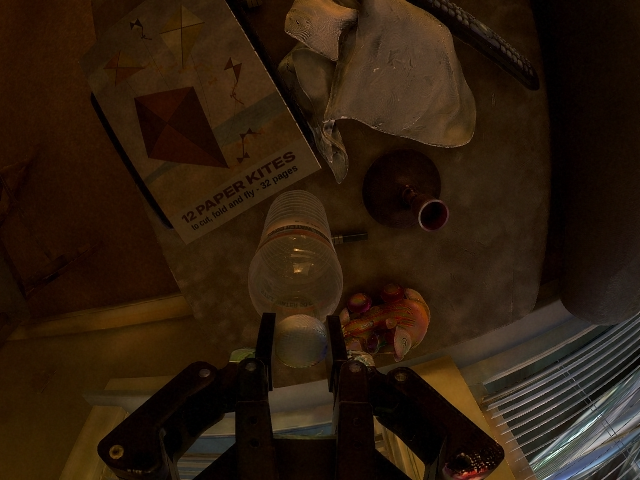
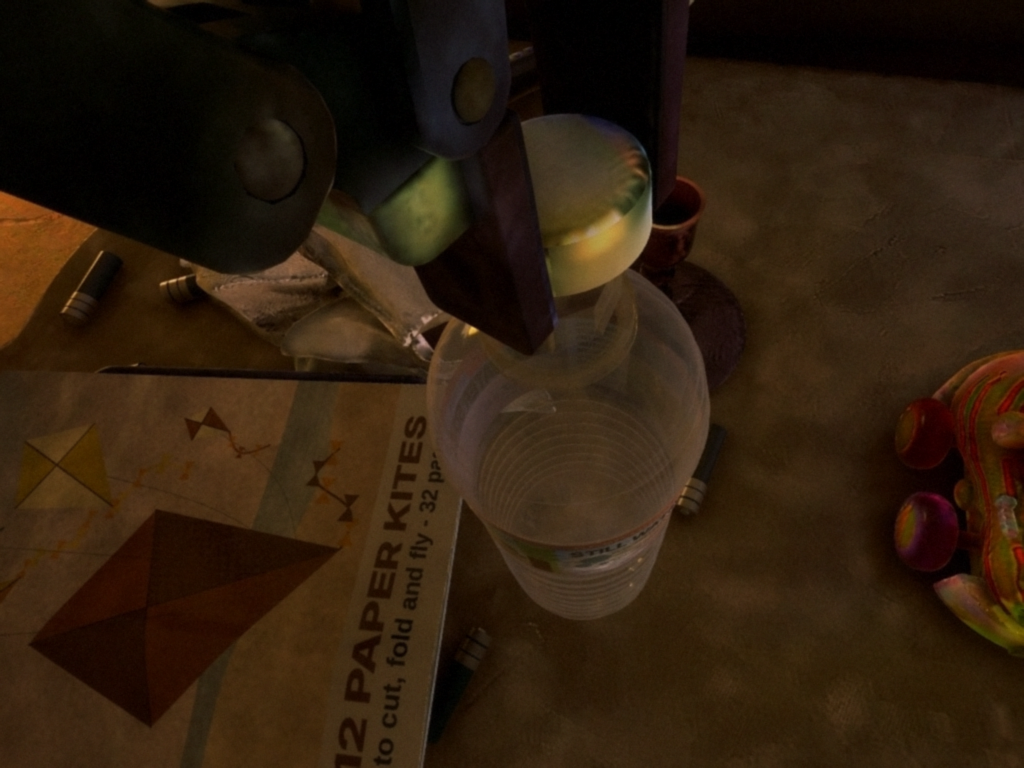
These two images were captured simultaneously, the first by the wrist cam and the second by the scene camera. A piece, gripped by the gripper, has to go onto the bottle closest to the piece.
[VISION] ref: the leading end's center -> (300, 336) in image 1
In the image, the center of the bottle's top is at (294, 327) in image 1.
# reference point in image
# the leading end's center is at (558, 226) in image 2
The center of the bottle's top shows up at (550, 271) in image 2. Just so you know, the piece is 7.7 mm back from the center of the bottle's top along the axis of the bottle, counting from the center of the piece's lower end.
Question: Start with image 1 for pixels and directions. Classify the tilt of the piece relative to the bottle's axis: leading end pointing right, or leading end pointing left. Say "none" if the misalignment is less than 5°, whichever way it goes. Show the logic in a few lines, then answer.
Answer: Leading end at (300, 336)
10 mm back along its center line: (301, 348)
If it were straight, that would be at (300, 349)
The difference has a component of 0.1 px right
At about 1.98 px/mm, that's 0.1 / 1.98 = 0.1 mm
Its rear end leans asin(0.1 / 10) = 1° that way, so its leading end points left
Answer: none
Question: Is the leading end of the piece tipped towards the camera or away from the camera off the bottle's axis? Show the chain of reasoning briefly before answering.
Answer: Leading end at (300, 336)
10 mm back along its center line: (301, 348)
If it were straight, that would be at (300, 349)
The difference has a component of 1.0 px towards the camera
At about 1.38 px/mm, that's 1.0 / 1.38 = 0.7 mm
Its rear end leans asin(0.7 / 10) = 4° that way, so its leading end points away from the camera
Answer: away
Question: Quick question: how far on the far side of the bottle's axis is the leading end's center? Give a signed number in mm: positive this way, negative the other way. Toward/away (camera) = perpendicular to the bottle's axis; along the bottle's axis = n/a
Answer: 0.0
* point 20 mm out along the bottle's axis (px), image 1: (294, 352)
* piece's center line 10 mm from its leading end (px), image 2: (549, 175)
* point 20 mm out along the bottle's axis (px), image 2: (539, 178)
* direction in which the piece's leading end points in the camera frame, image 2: [0.18, 0.52, 0.83]
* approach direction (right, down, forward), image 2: [0.13, 0.49, 0.86]
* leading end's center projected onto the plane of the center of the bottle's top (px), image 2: (560, 258)
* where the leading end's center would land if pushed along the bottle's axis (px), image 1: (300, 327)
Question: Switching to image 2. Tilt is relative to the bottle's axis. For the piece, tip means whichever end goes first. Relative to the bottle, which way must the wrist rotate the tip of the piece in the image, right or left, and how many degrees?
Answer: Left, 3 degrees
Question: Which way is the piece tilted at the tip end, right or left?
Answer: Right
